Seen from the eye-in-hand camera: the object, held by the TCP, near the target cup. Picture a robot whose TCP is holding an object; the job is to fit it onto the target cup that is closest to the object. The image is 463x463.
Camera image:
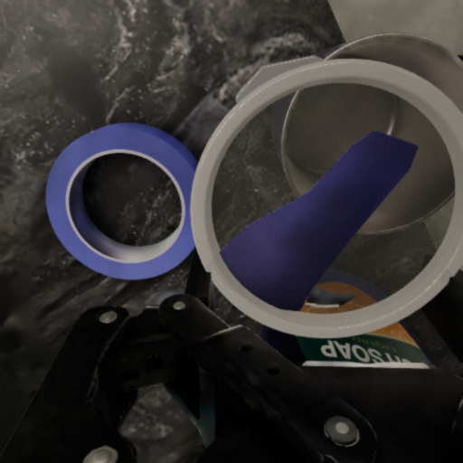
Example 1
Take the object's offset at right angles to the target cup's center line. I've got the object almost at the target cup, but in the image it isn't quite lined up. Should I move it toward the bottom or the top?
top

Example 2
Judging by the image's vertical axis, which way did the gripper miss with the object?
Down

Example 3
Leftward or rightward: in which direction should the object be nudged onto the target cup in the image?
Rightward

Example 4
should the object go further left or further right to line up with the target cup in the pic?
further right
